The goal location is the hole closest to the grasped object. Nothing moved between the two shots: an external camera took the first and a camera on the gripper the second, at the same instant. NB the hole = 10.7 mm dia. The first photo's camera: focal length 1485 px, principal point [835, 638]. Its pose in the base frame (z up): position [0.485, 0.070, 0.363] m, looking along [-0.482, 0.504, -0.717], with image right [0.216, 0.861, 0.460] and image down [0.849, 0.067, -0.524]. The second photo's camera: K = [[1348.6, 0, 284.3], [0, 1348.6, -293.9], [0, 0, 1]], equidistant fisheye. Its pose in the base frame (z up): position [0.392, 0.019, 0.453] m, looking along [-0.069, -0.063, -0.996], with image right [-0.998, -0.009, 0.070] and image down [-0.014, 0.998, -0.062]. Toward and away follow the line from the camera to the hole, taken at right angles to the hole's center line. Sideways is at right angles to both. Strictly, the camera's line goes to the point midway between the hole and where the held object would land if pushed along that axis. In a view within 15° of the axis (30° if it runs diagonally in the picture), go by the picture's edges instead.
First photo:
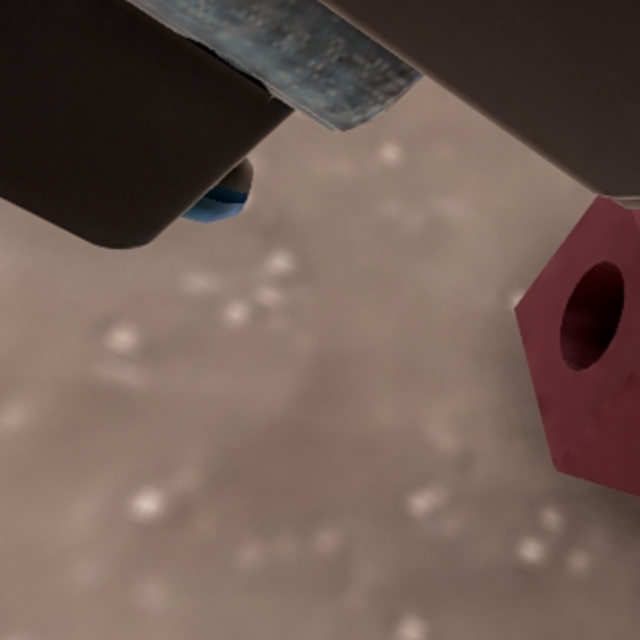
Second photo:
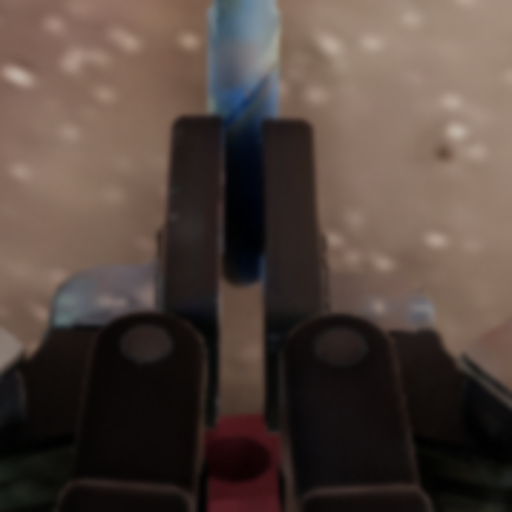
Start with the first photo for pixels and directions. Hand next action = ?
Shift the grasped object 1.0 mm toward the top of the picture and 1.7 mm nearer to the camera. Then push it straight in.
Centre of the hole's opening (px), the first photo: [591, 316]
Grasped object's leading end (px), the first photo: [241, 188]
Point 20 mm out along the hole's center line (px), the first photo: [398, 238]
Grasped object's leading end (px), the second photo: [242, 279]
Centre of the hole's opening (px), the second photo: [235, 459]
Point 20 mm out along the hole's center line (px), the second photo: [236, 358]
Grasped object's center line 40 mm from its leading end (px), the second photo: [244, 19]
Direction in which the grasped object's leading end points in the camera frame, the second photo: [-0.02, 0.99, 0.16]
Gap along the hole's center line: 32.8 mm
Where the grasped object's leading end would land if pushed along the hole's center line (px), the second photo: [239, 451]
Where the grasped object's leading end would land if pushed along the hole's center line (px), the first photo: [579, 322]
